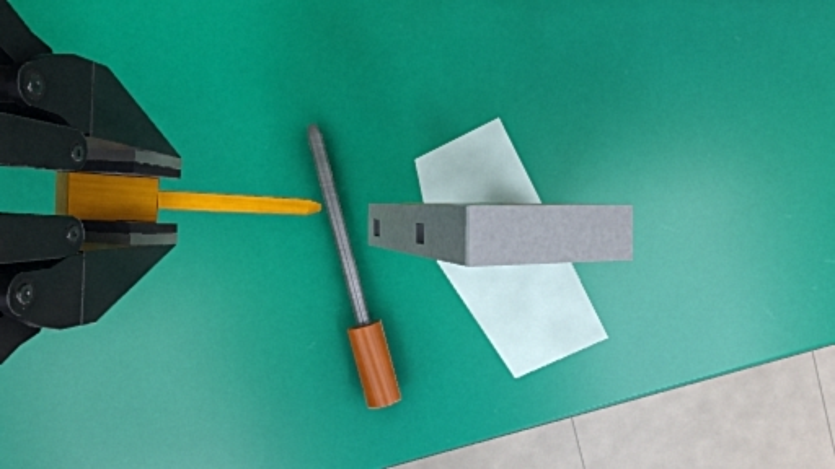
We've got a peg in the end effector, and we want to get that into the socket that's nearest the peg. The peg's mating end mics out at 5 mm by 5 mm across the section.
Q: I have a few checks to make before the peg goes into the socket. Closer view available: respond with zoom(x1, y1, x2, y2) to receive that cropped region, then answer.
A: zoom(240, 140, 420, 320)
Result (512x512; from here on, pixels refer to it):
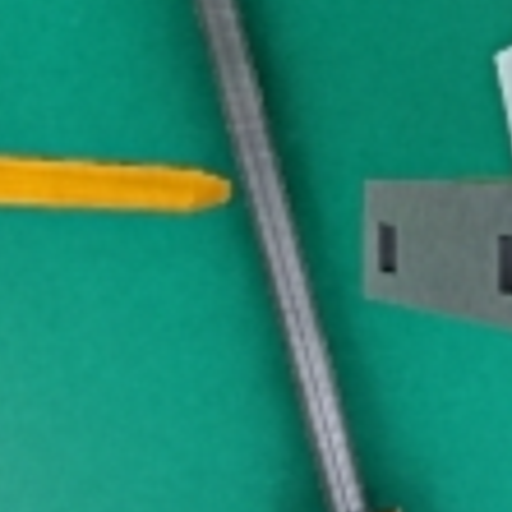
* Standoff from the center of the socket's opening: 18 mm

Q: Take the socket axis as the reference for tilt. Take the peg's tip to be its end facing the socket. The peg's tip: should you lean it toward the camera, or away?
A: toward

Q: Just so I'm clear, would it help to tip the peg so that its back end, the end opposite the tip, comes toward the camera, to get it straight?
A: No

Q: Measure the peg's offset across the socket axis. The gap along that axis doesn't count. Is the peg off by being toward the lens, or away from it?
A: Away from the lens, 5 mm.

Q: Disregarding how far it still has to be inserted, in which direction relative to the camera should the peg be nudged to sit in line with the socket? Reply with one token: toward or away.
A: toward
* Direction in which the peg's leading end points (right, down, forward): [0.74, 0.01, 0.67]
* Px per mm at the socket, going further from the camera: 2.8
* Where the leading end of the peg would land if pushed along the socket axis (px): [373, 189]

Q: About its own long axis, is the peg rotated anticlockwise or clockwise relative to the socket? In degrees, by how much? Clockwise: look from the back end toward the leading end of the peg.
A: Hard to tell from this view: probably between 18.0° clockwise and 31.0° anticlockwise. A closer look or another angle would help.
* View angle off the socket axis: 71.2°
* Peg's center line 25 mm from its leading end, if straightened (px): [2, 191]

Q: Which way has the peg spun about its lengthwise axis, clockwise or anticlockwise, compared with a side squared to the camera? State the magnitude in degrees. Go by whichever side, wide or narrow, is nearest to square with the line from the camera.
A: Hard to tell from this view: probably between 41.0° clockwise and 8.0° anticlockwise. A closer look or another angle would help.

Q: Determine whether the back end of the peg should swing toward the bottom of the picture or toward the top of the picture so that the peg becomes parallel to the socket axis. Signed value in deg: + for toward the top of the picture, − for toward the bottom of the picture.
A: -2.2
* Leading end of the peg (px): [224, 190]
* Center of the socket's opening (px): [387, 248]
